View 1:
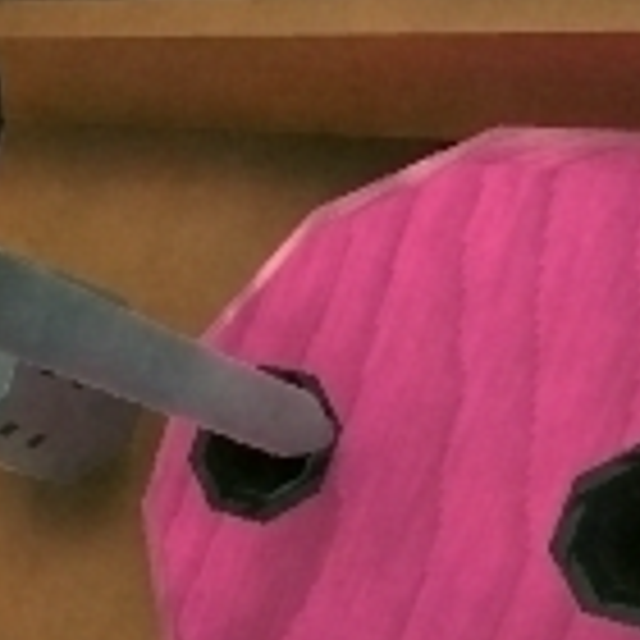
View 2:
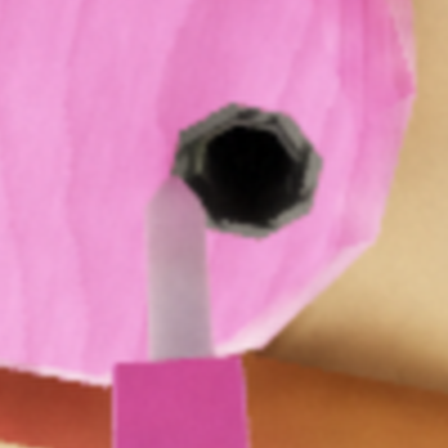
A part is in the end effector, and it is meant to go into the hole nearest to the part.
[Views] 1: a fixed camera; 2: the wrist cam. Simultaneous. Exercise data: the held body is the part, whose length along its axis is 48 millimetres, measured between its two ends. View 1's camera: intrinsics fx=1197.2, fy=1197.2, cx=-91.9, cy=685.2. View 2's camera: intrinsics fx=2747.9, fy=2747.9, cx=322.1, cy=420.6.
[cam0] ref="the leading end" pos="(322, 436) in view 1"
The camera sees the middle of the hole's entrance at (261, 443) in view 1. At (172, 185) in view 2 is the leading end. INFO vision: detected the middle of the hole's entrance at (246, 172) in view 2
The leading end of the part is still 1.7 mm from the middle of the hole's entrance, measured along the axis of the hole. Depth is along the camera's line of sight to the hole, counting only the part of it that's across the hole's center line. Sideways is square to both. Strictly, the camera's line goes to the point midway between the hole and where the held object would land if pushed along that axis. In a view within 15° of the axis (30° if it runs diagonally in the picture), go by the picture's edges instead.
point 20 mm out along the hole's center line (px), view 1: (99, 374)
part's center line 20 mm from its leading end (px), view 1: (137, 359)
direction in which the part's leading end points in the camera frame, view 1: [0.71, 0.05, 0.70]
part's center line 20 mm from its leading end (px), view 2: (181, 346)
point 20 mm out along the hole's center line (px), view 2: (235, 329)
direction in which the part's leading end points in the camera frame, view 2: [-0.07, -0.56, 0.82]
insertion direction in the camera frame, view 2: [0.01, -0.56, 0.83]
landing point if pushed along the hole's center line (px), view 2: (174, 173)
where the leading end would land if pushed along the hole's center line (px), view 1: (333, 441)

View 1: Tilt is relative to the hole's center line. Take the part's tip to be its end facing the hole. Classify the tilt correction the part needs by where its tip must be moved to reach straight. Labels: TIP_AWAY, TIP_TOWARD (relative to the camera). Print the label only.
TIP_AWAY

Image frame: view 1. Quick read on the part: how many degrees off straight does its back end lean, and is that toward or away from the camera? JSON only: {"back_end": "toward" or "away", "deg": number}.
{"back_end": "away", "deg": 4}

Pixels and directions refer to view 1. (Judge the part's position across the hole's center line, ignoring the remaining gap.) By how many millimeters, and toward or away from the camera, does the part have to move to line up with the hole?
4.5 mm away from the camera.

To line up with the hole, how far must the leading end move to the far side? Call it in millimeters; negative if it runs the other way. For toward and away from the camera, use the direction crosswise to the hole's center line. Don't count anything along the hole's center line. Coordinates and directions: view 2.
-0.6

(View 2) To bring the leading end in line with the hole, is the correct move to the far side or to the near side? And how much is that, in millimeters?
0.6 mm to the near side
